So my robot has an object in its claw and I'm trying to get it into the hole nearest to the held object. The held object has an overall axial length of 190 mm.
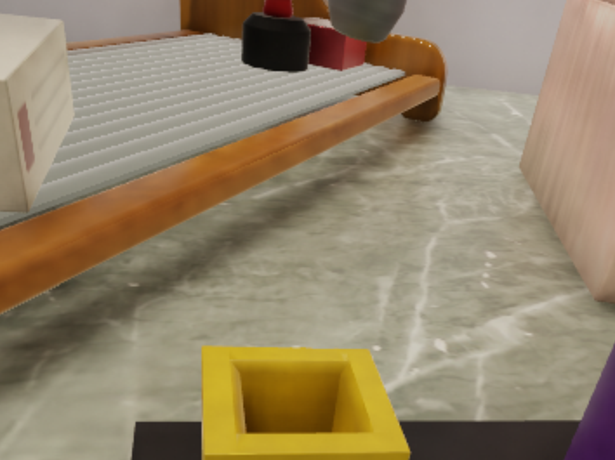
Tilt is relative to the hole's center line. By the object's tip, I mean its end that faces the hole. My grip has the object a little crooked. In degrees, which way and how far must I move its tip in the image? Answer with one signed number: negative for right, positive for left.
-7°
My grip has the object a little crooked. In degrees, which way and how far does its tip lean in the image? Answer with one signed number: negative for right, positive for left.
7°
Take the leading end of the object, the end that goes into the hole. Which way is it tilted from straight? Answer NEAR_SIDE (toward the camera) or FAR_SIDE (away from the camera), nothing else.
FAR_SIDE
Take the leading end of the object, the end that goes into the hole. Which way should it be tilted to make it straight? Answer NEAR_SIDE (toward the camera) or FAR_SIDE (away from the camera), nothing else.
NEAR_SIDE
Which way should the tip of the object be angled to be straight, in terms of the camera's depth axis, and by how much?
Toward the camera, 6°
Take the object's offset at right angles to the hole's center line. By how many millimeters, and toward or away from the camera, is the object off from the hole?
3.3 mm away from the camera.
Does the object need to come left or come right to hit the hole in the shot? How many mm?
Left, 2.3 mm
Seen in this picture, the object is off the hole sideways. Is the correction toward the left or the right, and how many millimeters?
Toward the left, 2.3 mm
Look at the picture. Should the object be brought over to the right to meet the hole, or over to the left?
left
